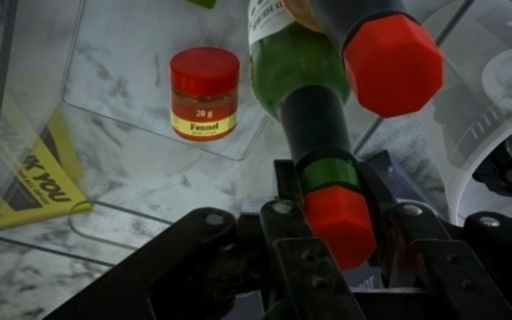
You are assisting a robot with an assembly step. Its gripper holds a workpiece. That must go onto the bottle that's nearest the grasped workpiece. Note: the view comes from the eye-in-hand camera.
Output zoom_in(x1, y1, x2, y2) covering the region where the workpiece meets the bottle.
zoom_in(280, 160, 410, 290)
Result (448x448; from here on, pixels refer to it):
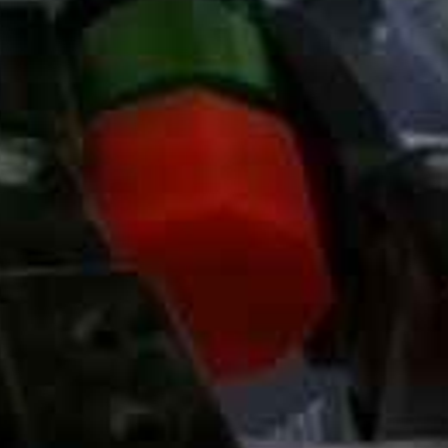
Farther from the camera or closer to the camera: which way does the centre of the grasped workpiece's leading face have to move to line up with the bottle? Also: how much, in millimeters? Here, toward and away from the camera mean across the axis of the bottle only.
closer, 1 mm
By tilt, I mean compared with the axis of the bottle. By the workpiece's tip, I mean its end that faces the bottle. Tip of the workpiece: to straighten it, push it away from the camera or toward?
Toward
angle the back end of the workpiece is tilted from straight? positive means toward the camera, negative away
+3°
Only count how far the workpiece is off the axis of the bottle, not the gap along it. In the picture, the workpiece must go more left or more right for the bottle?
More right
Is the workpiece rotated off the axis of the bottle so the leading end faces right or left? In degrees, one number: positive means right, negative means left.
0
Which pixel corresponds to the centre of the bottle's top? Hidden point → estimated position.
[183, 151]
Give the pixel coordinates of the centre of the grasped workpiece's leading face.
[175, 189]
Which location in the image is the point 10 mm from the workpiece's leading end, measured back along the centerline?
[192, 266]
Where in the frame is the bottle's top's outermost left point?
[79, 173]
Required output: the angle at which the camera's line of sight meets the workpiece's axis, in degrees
44°
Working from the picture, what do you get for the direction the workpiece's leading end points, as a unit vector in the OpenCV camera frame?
[-0.02, -0.59, 0.81]
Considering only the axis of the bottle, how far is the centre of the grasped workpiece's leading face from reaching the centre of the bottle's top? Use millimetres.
4 mm
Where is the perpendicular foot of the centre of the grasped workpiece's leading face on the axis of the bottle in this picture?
[190, 181]
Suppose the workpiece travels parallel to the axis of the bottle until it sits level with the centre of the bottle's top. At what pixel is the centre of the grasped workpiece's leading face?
[168, 158]
